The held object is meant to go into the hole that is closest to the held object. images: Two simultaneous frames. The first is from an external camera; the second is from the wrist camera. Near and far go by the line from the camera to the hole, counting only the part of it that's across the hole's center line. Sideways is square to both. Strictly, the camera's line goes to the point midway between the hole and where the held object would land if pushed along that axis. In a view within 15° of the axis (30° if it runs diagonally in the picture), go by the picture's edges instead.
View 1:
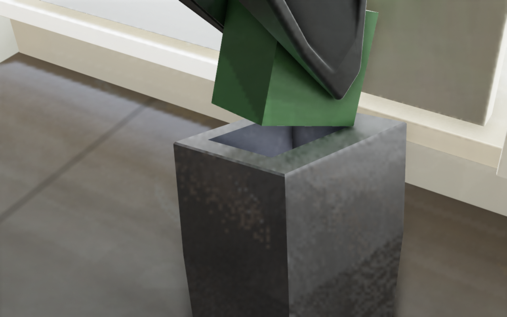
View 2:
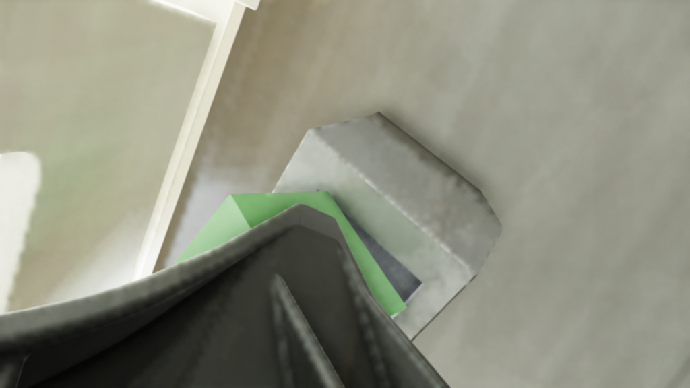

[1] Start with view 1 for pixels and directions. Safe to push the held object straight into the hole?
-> No. Swing the held object's rear end 12.6° left and 5.1° towards the camera, pivoting on its leading end. Roll it 8.3° counterclockwise, as seen from its rear end. Then slide it straight in.
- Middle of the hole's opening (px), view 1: (282, 131)
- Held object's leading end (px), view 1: (283, 114)
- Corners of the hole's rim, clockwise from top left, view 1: (207, 139), (291, 110), (354, 124), (271, 157)
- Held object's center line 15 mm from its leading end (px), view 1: (292, 68)
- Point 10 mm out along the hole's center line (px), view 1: (281, 101)
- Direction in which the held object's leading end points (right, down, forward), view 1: [-0.18, 0.95, 0.26]
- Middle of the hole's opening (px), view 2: (344, 267)
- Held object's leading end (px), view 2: (335, 273)
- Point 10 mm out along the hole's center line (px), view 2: (327, 280)
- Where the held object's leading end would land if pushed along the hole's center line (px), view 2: (344, 265)
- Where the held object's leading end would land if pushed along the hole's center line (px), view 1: (283, 131)
